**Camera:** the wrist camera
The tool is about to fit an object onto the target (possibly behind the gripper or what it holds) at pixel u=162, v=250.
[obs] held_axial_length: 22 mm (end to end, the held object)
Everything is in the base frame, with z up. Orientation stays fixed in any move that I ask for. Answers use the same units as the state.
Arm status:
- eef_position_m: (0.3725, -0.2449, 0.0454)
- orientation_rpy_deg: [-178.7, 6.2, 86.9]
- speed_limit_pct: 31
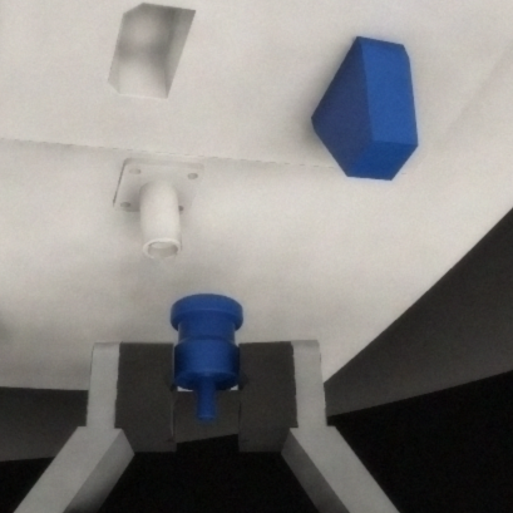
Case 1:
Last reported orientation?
[-178.7, 6.2, 86.9]

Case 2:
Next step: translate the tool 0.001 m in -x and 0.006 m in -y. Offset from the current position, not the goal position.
(-0.0010, -0.0060, 0.0000)
